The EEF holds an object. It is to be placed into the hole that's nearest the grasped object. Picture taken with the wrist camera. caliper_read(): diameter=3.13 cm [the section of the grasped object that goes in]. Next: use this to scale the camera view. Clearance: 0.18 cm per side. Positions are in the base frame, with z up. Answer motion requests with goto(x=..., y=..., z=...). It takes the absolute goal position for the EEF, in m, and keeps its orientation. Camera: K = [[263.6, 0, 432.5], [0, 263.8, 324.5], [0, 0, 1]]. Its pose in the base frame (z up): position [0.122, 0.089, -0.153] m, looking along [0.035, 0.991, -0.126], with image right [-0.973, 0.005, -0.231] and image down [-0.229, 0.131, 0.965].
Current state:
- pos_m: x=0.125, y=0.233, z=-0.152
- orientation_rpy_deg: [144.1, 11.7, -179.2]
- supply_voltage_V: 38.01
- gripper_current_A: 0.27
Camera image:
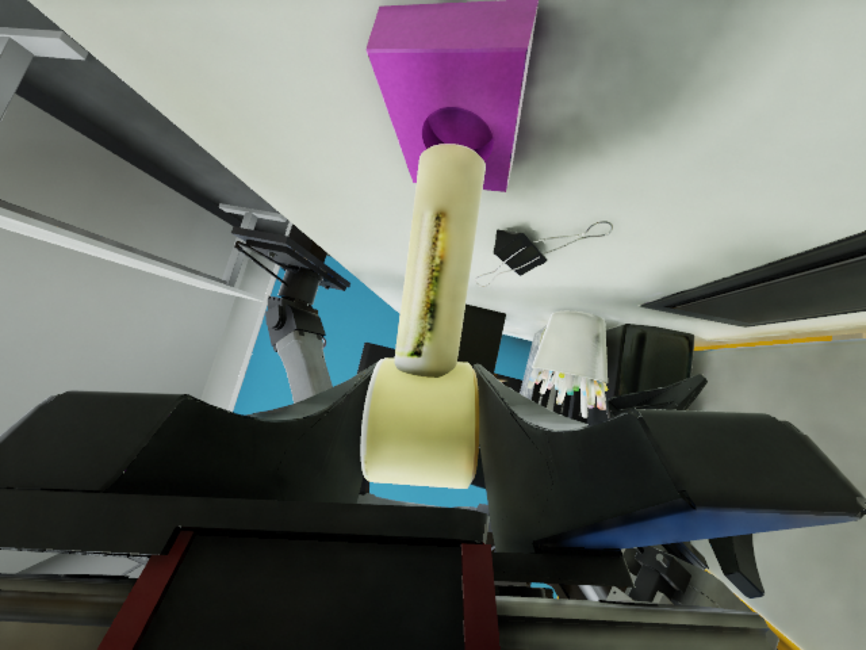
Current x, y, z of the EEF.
x=0.125, y=0.233, z=-0.152

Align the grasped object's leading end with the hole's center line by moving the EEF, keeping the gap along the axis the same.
goto(x=0.125, y=0.236, z=-0.152)
